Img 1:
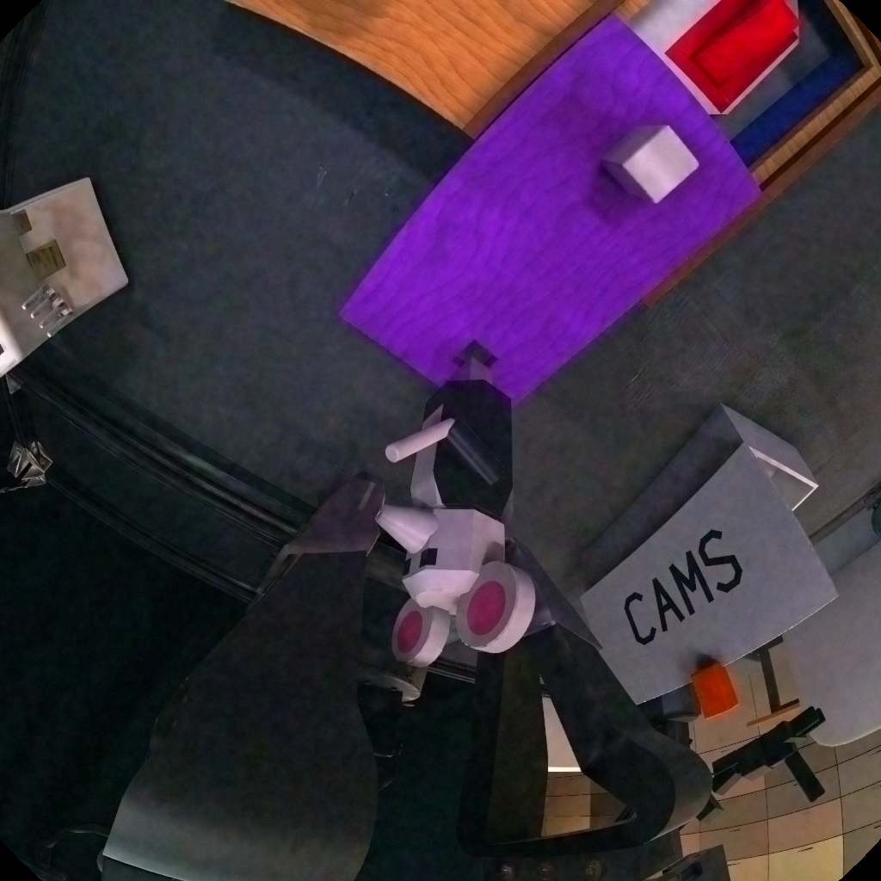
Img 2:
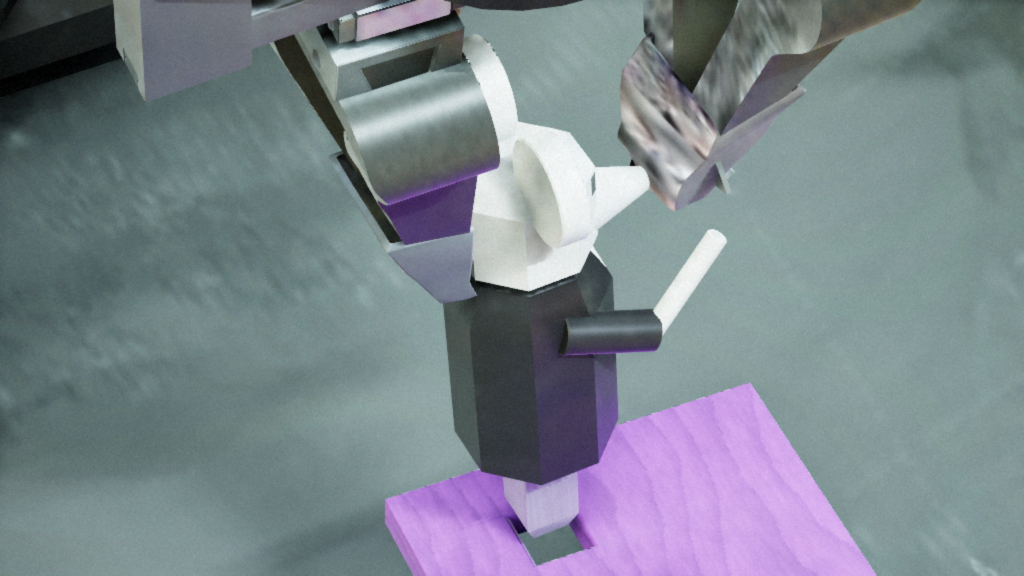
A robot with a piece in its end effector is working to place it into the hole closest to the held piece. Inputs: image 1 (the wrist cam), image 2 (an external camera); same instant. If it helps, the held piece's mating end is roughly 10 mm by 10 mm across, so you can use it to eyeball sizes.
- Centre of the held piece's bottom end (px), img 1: (473, 367)
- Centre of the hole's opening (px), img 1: (474, 359)
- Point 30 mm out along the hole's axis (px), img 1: (470, 409)
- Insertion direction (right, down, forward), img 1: [0.11, -0.65, 0.75]
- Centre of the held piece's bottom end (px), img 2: (542, 518)
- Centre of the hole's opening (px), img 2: (552, 530)
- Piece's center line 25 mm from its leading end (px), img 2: (536, 421)
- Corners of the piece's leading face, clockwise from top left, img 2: (511, 511), (553, 495), (573, 525), (532, 542)
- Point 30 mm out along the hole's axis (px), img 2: (560, 418)
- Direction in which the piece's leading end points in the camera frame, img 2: [0.05, 0.71, 0.70]
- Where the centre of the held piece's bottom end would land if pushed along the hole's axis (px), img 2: (542, 524)
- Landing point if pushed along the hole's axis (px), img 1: (473, 364)
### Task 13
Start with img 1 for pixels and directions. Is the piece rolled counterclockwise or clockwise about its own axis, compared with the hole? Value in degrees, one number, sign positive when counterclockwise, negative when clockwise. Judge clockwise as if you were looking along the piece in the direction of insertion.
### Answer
2
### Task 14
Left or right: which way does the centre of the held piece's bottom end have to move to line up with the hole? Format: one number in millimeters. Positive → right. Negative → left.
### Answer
0.2
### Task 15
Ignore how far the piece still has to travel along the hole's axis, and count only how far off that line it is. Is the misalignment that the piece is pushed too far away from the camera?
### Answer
Yes
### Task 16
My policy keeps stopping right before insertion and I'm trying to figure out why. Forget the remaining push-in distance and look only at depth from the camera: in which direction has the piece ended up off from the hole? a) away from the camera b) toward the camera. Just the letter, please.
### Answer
a
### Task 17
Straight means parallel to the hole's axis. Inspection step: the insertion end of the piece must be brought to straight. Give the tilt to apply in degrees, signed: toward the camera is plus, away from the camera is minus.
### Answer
-5°
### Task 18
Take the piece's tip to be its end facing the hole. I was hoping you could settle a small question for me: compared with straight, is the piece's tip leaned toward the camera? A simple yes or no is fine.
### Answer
Yes
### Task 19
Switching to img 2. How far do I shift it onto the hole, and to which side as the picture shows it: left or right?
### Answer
1.8 mm to the right
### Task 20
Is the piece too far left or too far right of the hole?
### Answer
left
